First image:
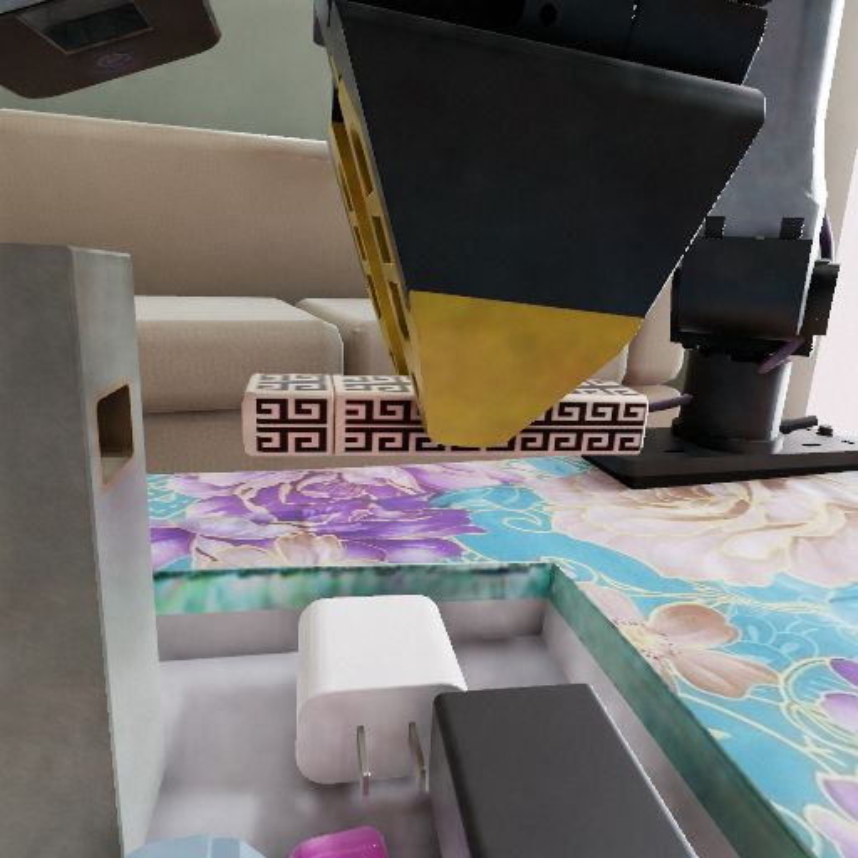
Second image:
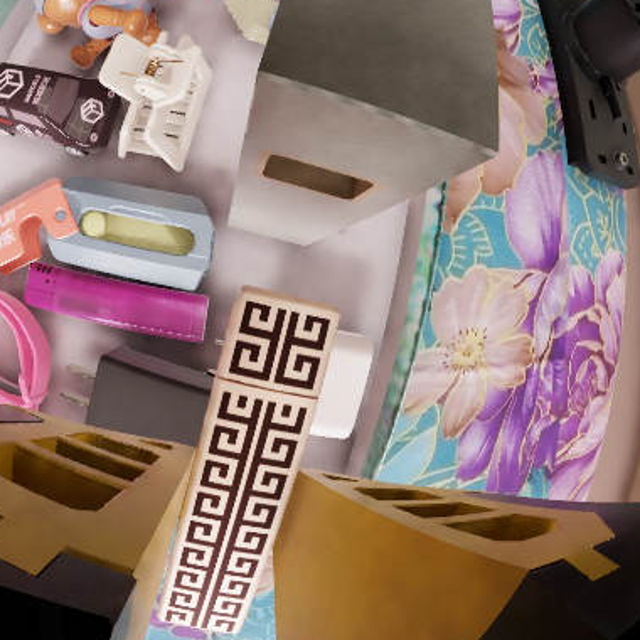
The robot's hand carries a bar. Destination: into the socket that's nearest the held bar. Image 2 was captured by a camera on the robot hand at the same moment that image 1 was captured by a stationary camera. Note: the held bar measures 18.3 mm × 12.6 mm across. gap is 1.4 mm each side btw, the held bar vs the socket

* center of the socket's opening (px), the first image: (116, 431)
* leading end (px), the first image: (246, 412)
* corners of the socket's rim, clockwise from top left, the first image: (95, 402), (128, 382), (134, 455), (102, 487)
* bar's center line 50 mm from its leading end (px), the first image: (493, 414)
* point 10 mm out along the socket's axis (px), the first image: (172, 431)
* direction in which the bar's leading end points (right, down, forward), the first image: [-0.98, 0.00, -0.19]
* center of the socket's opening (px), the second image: (315, 179)
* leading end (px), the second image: (288, 295)
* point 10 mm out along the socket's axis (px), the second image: (304, 226)
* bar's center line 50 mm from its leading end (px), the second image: (226, 525)
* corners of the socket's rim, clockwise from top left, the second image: (270, 153), (376, 184), (350, 200), (261, 175)
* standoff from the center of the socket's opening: 23.8 mm
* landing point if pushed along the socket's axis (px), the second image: (317, 173)
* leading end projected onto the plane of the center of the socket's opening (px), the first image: (114, 412)
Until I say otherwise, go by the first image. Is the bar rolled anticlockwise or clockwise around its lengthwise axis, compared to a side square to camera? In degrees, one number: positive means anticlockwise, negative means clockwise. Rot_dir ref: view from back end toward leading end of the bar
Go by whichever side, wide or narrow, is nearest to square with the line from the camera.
+15
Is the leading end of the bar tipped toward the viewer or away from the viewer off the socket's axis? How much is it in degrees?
0°
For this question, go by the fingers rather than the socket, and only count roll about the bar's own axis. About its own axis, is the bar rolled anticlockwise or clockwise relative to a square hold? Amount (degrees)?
anticlockwise, 1°
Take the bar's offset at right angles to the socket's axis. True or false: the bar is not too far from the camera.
True
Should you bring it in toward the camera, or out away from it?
Out away from it
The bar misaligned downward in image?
No
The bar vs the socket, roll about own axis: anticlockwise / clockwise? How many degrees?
anticlockwise, 3°
